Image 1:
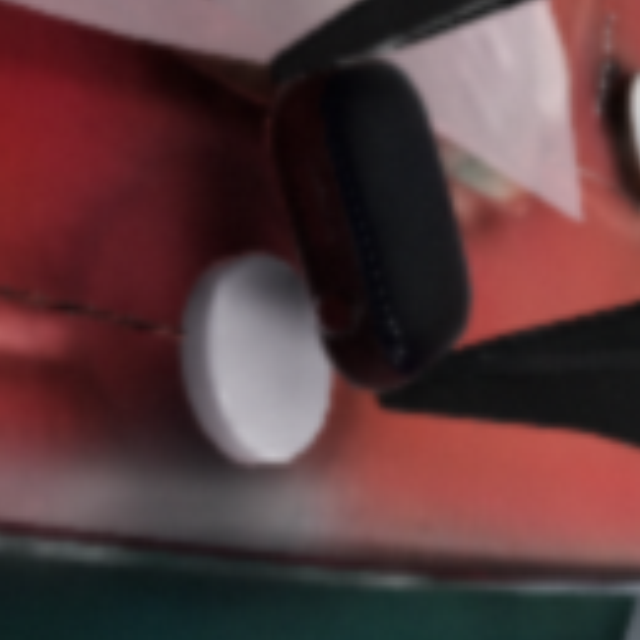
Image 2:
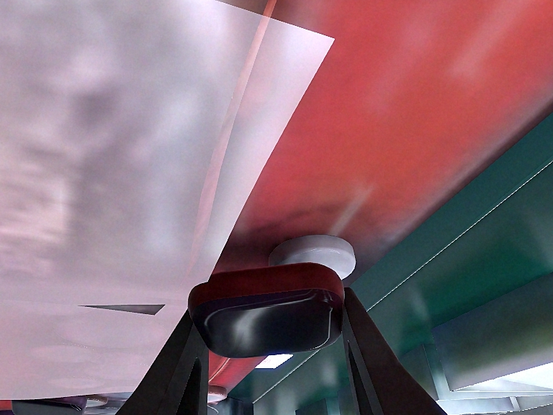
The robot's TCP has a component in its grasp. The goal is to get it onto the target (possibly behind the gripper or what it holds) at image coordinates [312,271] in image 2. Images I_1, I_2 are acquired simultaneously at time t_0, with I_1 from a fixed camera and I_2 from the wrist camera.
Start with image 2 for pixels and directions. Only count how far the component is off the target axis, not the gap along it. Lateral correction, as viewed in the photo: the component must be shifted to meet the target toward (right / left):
Right
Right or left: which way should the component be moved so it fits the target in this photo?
right
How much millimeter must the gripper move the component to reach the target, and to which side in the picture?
15.0 mm to the right
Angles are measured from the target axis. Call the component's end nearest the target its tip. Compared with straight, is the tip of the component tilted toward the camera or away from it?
The tip is tilted 7° away from the camera.
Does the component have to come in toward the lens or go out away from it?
out
